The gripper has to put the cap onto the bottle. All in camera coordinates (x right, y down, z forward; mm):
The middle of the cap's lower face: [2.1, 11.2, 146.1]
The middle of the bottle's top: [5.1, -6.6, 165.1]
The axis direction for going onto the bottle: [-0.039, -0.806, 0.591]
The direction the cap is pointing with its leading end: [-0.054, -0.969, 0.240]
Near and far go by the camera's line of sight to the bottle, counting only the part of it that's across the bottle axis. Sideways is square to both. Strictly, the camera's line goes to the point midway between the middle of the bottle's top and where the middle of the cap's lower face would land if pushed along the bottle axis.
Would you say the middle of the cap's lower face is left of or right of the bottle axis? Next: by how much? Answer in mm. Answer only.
left, 3.8 mm

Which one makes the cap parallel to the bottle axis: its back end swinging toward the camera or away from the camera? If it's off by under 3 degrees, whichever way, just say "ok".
toward

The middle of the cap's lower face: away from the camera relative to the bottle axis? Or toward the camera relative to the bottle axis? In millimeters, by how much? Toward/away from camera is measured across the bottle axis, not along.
toward, 5.0 mm
